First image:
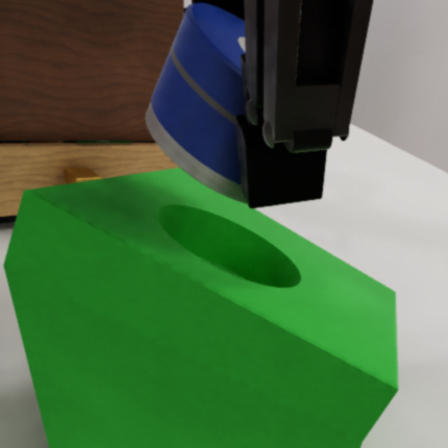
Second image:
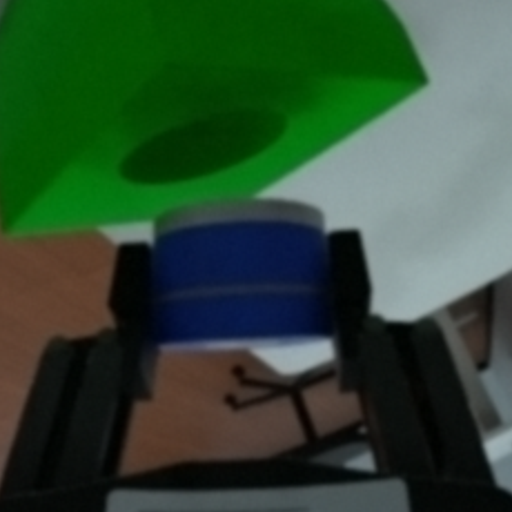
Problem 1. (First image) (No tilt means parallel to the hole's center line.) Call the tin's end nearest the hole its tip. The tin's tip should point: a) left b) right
b
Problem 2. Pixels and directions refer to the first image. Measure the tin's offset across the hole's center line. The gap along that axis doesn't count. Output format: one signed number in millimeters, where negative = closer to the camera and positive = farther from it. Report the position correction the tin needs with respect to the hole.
3.8
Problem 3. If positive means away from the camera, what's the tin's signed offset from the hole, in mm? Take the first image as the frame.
-3.8 mm
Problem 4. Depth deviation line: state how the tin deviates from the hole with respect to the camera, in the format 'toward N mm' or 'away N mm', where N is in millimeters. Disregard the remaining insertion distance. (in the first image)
toward 3.8 mm
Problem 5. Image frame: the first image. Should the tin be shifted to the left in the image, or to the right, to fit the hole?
It should be shifted to the right.
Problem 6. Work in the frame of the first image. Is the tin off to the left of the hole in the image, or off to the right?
It's off to the left.
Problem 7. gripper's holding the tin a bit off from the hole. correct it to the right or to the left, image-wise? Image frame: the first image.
to the right
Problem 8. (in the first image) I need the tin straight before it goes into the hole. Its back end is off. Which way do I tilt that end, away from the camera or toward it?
Away from the camera.
